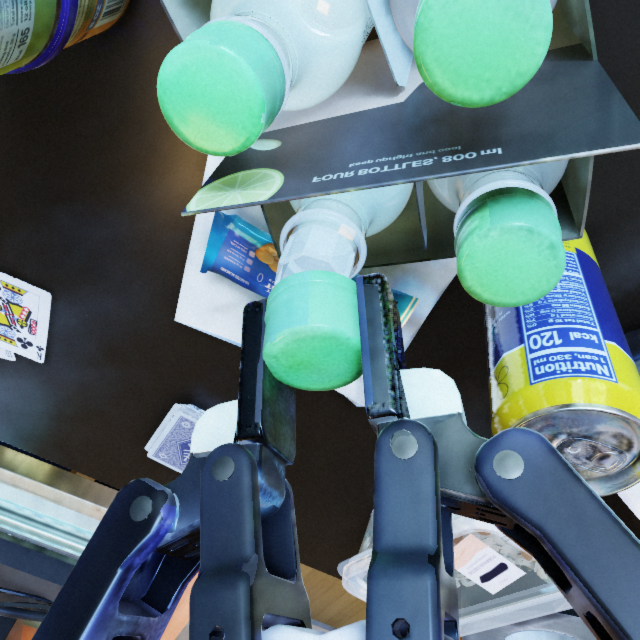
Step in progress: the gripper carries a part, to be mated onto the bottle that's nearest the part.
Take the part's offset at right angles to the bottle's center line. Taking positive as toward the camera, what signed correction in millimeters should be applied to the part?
-2.8 mm

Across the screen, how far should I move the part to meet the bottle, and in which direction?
3.9 mm to the left

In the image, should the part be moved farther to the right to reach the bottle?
No

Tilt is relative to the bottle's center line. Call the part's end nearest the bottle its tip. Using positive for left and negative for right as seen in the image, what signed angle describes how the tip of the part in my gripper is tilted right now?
11.1°

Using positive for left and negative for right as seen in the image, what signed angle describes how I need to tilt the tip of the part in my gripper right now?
-11.1°

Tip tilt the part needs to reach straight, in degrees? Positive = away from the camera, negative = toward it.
+5.1°
